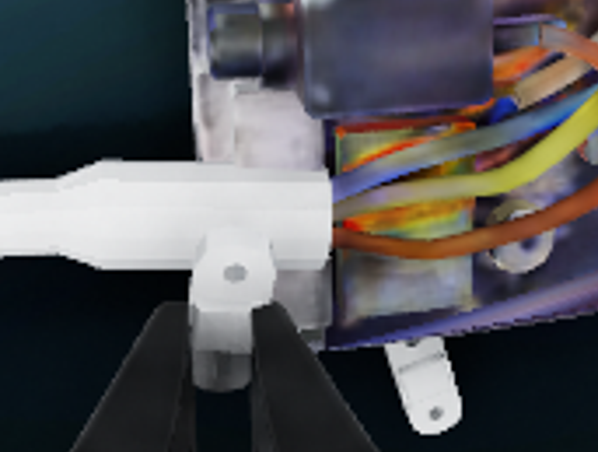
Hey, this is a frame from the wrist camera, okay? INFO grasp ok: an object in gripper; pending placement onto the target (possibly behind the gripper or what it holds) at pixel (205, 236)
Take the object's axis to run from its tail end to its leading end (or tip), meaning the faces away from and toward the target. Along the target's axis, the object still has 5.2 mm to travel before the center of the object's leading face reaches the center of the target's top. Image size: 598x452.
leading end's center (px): [226, 303]
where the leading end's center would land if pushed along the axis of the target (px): [221, 281]
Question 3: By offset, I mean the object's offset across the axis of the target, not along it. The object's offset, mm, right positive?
0.8 mm
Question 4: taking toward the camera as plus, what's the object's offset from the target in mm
-5.7 mm
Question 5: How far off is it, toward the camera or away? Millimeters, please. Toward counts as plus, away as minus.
-5.7 mm
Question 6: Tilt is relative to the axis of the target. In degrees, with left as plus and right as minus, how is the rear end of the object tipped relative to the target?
+7°
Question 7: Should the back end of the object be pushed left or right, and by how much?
Right, 7°
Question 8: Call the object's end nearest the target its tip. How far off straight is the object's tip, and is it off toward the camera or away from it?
15°, toward the camera
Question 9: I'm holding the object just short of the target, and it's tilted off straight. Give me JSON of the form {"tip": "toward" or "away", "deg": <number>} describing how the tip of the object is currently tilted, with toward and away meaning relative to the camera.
{"tip": "toward", "deg": 15}
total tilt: 17 degrees
